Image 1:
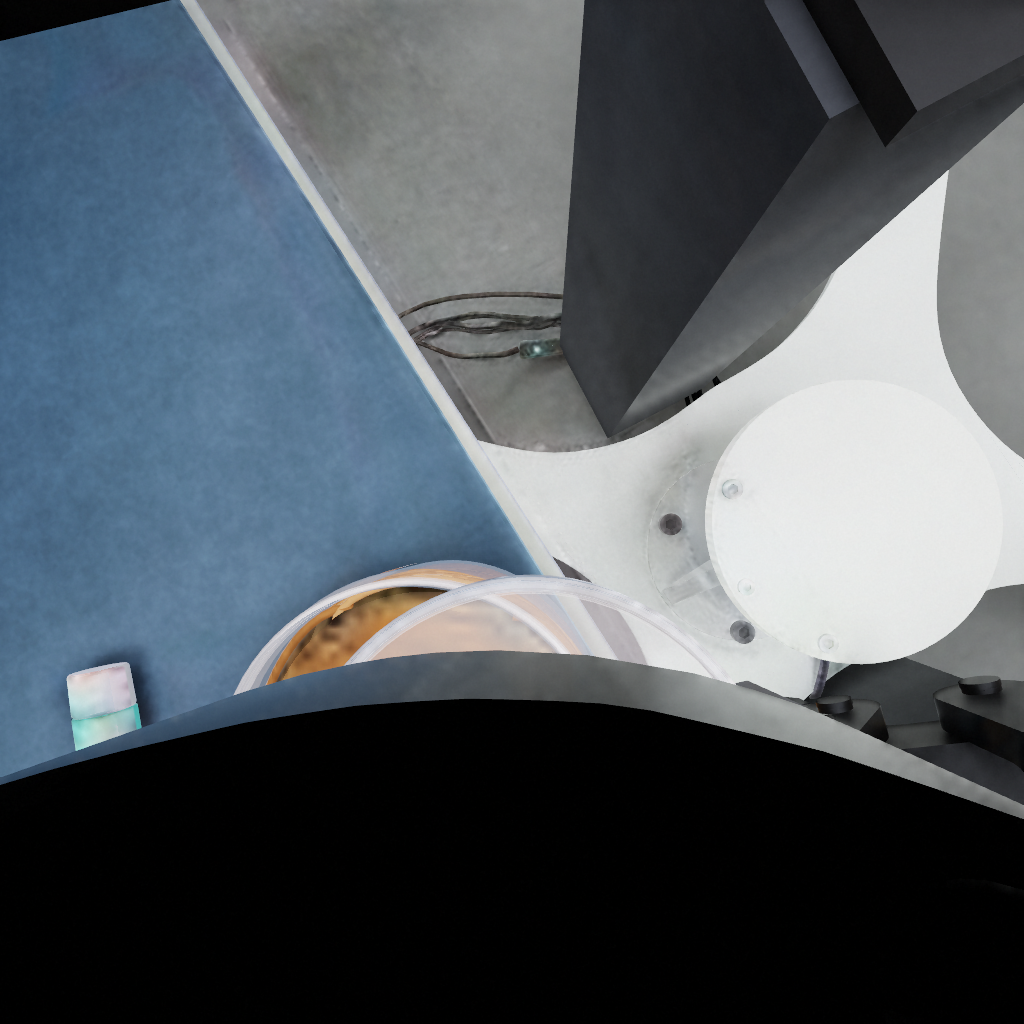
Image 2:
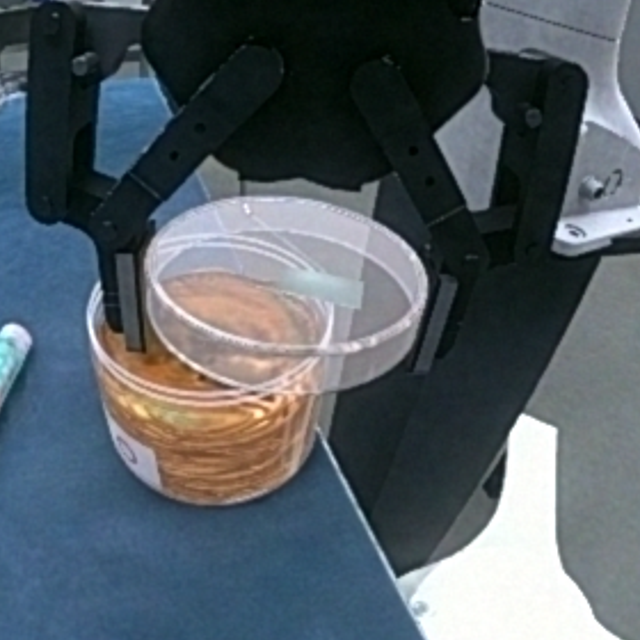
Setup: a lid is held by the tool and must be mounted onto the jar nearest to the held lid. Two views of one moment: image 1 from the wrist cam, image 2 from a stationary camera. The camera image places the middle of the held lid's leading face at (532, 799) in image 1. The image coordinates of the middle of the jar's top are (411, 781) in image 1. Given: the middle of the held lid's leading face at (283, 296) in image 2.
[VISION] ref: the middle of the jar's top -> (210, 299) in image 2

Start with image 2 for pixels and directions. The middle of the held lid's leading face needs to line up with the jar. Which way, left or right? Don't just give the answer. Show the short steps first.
Leading end at (283, 296), jar at (210, 299)
Gap along the axis ≈ 7.3 mm
Pushed straight on, it lands at (282, 315)
Its miss has a component of 72.6 px right
Scale that way ≈ 3.15 px/mm
Offset = 72.6 / 3.15 = 23.0 mm
Answer: Left
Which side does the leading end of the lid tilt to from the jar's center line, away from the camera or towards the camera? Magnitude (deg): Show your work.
Leading end at (283, 296)
10 mm back along its center line: (287, 269)
If it were straight, that would be at (286, 270)
The difference has a component of 1.0 px away from the camera
At about 2.0 px/mm, that's 1.0 / 2.0 = 0.5 mm
Its rear end leans asin(0.5 / 10) = 3° that way, so its leading end points towards the camera
Answer: Towards, 3°
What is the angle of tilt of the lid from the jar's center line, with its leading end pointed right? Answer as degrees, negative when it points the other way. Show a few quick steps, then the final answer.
Leading end at (283, 296)
10 mm back along its center line: (287, 269)
If it were straight, that would be at (286, 270)
The difference has a component of 0.9 px right
At about 3.4 px/mm, that's 0.9 / 3.4 = 0.3 mm
Its rear end leans asin(0.3 / 10) = 2° that way, so its leading end points left
Answer: -2
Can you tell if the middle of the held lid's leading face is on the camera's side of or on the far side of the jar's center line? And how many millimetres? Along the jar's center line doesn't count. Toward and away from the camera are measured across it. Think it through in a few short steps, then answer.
Image 2: leading end at (283, 296), jar at (210, 299)
Image 1: leading end at (532, 799), jar at (411, 781)
Let g be the gap along the axis, d the offset away from image 2's camera, and s the offset to the right in image 2
s ≈ 23.0 mm
In image 2 it looks 0.3 mm out along the axis: 0.78 g + 0.63 d - 0.05 s = 0.3
In image 1 it looks -7.3 mm out along the axis: 0.39 g - 0.67 d - 0.63 s = -7.3
Solving: g = 7.2 mm, d = -6.6 mm
Answer: Camera's side, 6.6 mm
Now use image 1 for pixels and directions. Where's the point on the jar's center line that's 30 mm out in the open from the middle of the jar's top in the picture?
(373, 855)
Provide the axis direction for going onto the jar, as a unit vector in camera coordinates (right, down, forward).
[0.05, 0.02, 1.00]
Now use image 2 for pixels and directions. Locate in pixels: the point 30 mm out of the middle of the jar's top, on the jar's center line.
(209, 218)
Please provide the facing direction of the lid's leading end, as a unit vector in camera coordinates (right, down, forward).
[-0.13, 0.81, 0.58]
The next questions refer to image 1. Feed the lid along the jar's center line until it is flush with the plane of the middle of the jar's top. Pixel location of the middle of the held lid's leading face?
(533, 784)
